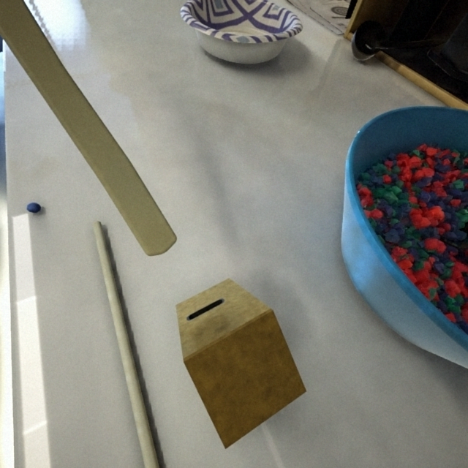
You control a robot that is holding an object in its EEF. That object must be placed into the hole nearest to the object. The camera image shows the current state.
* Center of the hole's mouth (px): (205, 309)
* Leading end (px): (165, 252)
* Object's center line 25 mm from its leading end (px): (127, 186)
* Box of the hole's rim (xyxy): [188, 299, 222, 319]
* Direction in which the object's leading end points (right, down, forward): [0.41, 0.87, 0.30]
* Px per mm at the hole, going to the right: 2.8
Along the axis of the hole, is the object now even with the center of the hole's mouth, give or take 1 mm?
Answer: No
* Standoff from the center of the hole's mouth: 25 mm
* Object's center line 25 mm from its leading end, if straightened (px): (134, 185)
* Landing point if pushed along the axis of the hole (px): (194, 315)
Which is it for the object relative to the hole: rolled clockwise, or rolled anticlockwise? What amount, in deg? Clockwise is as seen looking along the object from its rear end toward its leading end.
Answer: Anticlockwise, 8 degrees
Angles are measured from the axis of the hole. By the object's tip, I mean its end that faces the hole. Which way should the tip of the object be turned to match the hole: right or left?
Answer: Left
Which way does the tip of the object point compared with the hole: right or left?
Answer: Right
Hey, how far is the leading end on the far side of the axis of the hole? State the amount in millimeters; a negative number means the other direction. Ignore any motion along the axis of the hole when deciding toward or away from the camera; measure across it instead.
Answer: 0
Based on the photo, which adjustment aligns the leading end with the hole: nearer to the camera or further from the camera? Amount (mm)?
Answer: 0 mm
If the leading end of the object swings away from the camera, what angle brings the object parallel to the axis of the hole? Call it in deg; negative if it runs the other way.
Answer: -9
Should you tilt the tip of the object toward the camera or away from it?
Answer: toward
